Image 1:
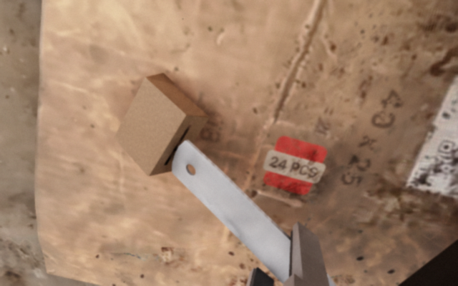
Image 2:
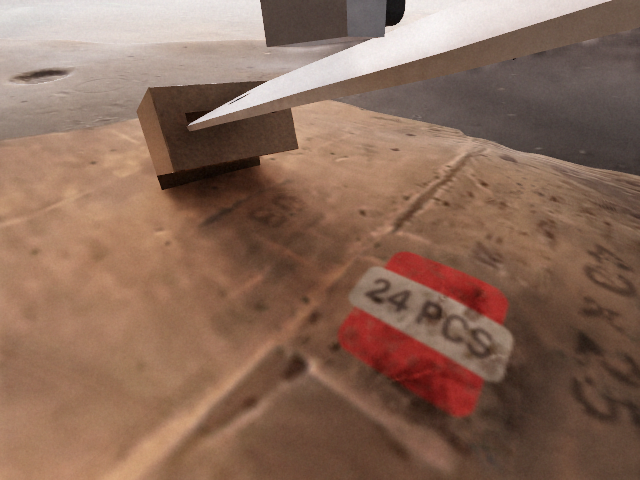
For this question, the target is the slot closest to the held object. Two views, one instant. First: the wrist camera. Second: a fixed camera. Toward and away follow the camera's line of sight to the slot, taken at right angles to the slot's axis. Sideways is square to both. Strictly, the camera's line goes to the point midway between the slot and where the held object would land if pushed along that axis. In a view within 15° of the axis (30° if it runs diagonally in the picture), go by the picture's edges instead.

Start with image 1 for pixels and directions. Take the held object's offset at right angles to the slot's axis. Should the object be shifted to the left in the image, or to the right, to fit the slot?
It should be shifted to the right.
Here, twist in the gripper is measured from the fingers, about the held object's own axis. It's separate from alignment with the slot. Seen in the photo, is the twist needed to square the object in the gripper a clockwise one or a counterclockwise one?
It's a clockwise twist.
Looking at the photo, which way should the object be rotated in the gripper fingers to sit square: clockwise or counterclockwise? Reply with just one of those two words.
clockwise
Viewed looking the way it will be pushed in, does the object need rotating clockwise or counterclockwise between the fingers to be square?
clockwise
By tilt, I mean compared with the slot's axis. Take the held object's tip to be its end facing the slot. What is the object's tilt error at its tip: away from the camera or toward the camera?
The tip is off by 5° toward the camera.
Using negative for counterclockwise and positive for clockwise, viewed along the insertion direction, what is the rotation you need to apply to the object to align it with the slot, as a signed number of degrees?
+20°
